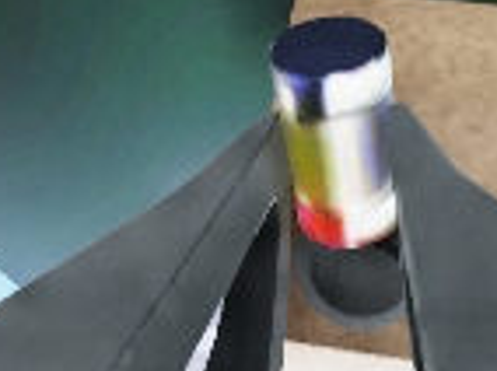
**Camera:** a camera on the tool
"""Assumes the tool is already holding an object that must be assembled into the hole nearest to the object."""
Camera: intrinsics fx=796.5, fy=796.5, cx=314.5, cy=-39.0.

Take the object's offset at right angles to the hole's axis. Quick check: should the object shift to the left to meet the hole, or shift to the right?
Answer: It should shift to the right.

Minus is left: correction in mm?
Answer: 2 mm

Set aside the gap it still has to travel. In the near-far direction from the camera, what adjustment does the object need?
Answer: Move it nearer the camera.

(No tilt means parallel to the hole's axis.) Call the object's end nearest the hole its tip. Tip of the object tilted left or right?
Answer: Right

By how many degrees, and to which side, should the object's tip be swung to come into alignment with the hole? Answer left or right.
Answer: 6.7 degrees, left

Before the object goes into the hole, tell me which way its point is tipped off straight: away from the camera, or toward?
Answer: Toward

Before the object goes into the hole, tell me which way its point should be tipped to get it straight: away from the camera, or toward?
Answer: Away

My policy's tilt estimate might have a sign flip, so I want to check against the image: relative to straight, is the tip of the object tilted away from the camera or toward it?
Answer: The tip is tilted toward the camera.
